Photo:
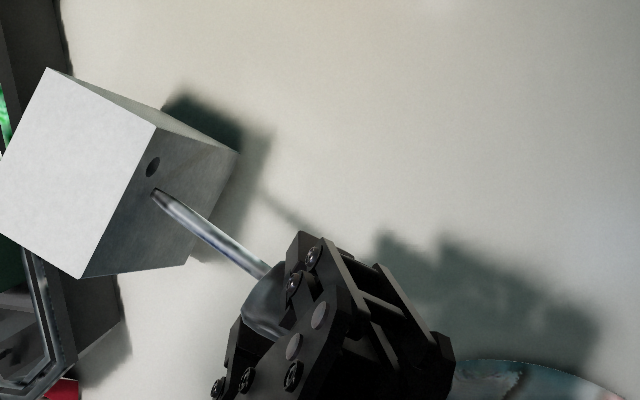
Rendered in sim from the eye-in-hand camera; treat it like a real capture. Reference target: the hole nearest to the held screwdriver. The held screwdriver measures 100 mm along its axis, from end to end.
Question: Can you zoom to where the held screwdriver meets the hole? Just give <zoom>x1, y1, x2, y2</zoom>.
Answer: <zoom>100, 150, 230, 280</zoom>
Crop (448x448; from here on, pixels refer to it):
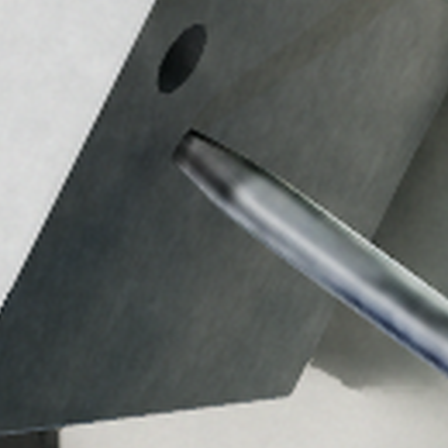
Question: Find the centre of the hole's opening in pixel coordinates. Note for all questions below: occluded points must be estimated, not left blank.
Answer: (182, 58)
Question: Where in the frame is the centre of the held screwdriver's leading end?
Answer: (181, 144)
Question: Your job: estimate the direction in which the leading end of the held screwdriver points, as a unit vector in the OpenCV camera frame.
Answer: [-0.79, -0.60, 0.09]
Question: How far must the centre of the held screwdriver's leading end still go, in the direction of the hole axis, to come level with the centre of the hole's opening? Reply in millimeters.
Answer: 1 mm
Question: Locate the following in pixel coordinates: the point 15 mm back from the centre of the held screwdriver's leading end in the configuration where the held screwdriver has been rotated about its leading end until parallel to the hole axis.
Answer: (332, 229)
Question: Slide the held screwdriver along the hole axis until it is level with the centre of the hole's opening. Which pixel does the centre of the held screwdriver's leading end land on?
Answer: (170, 138)
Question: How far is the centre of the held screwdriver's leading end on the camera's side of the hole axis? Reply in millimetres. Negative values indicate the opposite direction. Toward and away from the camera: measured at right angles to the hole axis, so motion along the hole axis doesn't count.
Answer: -6
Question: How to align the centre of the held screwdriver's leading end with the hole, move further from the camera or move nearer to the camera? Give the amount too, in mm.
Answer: 6 mm nearer
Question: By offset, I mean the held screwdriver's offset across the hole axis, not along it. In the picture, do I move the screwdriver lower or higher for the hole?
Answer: Move it higher in the picture.
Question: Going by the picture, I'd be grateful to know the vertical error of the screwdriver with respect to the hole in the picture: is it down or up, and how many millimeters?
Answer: Down, 6 mm
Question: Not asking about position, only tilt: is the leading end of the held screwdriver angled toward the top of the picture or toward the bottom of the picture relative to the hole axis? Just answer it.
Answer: Up
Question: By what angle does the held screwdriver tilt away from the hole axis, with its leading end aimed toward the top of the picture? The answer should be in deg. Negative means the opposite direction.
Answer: 8.2
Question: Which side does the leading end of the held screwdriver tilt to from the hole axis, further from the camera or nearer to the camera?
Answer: Nearer
